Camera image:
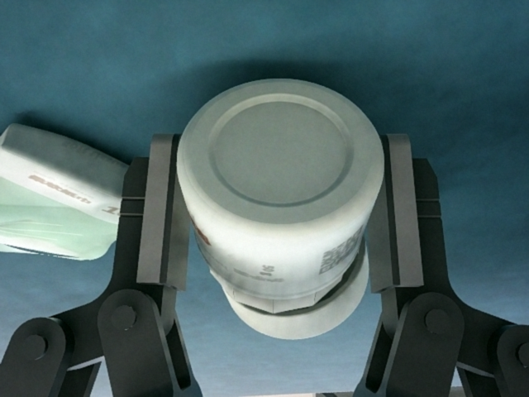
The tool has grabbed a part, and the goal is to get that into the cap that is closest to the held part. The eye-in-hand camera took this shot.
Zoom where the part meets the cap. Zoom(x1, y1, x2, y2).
zoom(70, 70, 390, 390)
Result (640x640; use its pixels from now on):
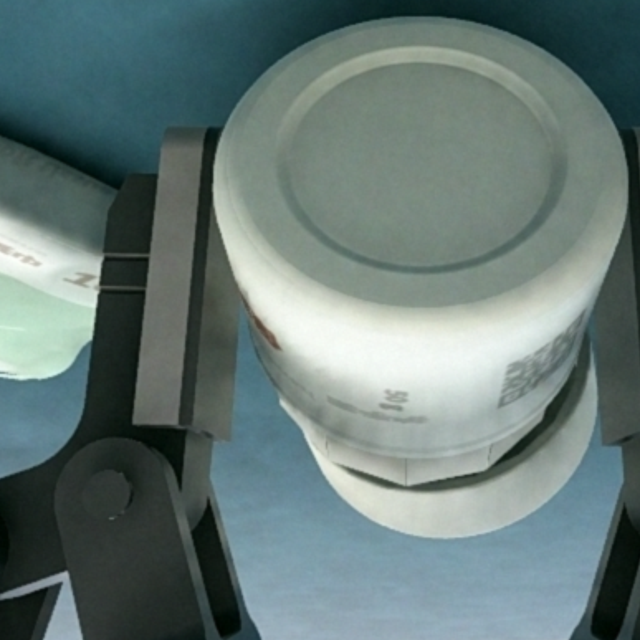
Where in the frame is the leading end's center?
(414, 344)
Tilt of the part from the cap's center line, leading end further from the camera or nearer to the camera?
further
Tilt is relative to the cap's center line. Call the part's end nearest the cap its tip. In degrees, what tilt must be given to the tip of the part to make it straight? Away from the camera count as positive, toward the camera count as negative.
-6.9°
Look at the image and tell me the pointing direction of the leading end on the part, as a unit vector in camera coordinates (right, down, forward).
[0.01, 0.54, 0.84]
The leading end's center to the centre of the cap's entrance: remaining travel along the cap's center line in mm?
6.4 mm
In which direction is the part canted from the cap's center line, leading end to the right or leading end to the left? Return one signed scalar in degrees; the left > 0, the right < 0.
9.2
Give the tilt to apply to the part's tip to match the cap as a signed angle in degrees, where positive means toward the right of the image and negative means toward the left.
+9.2°
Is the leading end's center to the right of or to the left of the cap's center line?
left
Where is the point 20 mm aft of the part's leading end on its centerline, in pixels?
(416, 280)
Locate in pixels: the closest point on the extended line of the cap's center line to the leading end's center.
(428, 327)
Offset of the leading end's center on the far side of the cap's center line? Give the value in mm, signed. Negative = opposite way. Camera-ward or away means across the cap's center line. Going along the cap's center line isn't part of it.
-2.4
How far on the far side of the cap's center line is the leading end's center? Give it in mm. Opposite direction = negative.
-2.4
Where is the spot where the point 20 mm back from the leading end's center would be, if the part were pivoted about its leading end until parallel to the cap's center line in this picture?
(390, 273)
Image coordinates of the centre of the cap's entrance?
(434, 347)
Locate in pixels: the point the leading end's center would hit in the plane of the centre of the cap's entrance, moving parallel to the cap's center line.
(420, 364)
